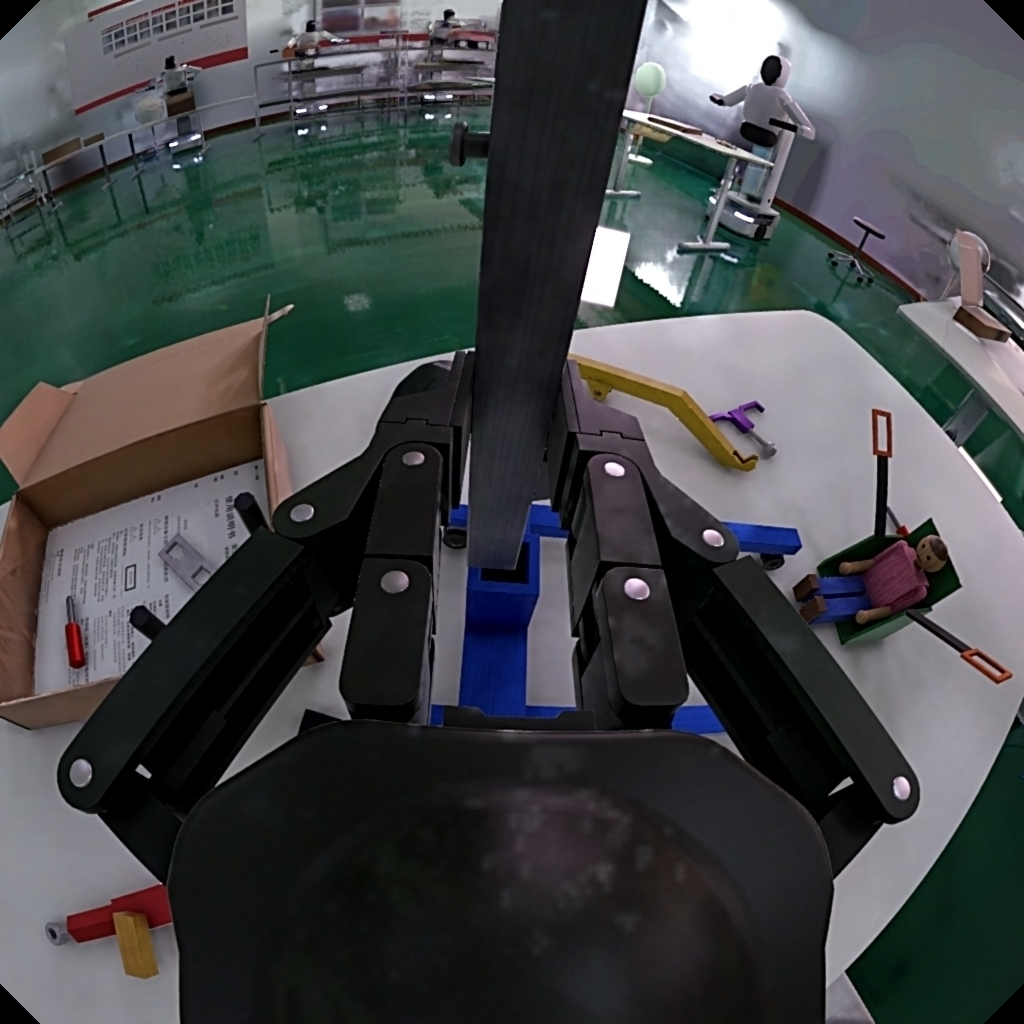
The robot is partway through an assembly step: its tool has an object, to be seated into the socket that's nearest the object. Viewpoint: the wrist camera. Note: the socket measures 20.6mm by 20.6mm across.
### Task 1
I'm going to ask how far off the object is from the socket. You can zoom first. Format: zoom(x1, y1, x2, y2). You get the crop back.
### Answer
zoom(370, 400, 600, 630)
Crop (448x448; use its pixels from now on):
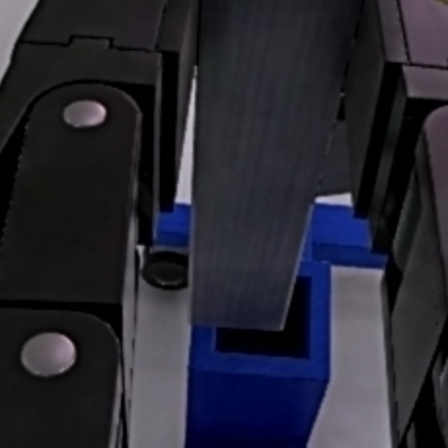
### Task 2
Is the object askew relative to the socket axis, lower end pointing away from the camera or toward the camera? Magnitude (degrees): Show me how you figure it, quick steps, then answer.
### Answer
Lower end at (237, 287)
50 mm back along its center line: (255, 150)
If it were straight, that would be at (257, 133)
The difference has a component of 17.0 px toward the camera
At about 4.54 px/mm, that's 17.0 / 4.54 = 3.7 mm
Its back end leans asin(3.7 / 50) = 4° that way, so its lower end points away from the camera
Answer: Away, 4°
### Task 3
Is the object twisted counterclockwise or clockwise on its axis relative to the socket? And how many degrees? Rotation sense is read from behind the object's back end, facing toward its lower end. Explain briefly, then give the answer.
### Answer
Across its lower end, its midline runs from (190, 283) to (284, 290)
Matched to the socket, that would run from (190, 283) to (284, 291)
So it's rolled about 1° counterclockwise
Answer: Counterclockwise, 1°
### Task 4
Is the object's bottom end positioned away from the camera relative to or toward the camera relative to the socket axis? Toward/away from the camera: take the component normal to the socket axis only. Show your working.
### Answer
Lower end at (237, 287), socket at (262, 313)
Gap along the axis ≈ 17.9 mm
Pushed straight in, it lands at (232, 327)
Its miss has a component of 18.5 px toward the camera
Scale that way ≈ 3.78 px/mm
Offset = 18.5 / 3.78 = 4.9 mm
Answer: Toward
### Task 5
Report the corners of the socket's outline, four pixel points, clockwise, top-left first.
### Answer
(219, 271), (308, 278), (307, 358), (213, 350)
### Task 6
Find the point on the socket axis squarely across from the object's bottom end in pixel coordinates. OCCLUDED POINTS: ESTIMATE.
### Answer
(269, 272)
